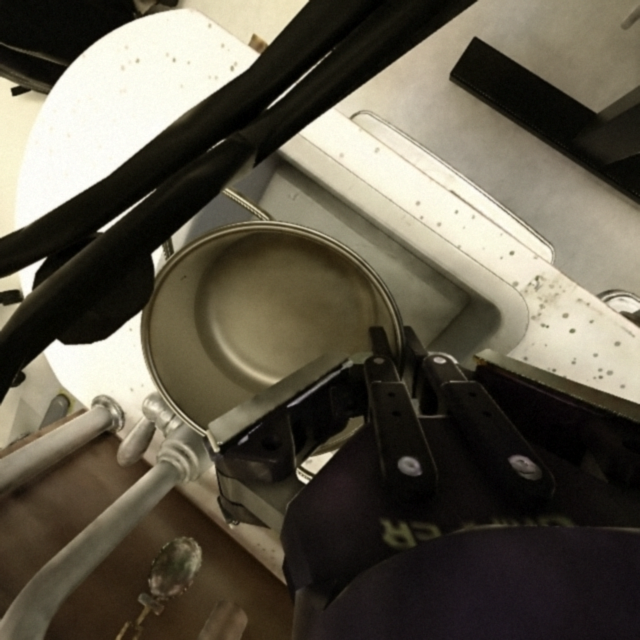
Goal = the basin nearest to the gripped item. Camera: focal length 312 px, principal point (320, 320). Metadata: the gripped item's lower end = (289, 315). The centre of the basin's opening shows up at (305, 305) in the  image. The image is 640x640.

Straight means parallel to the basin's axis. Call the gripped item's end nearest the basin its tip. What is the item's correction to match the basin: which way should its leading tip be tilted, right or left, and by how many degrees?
Right, 14 degrees
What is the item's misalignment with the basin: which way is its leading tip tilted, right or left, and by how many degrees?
Left, 14 degrees
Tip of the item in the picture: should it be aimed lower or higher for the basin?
lower
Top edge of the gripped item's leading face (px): (285, 236)
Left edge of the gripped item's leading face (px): (214, 315)
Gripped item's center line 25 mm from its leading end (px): (283, 329)
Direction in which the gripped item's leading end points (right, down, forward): [0.06, -0.36, 0.93]
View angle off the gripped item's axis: 22 degrees
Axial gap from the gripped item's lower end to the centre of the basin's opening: 28 mm
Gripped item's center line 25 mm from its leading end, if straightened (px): (273, 325)
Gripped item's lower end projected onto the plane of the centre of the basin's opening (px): (303, 306)
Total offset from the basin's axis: 1 mm
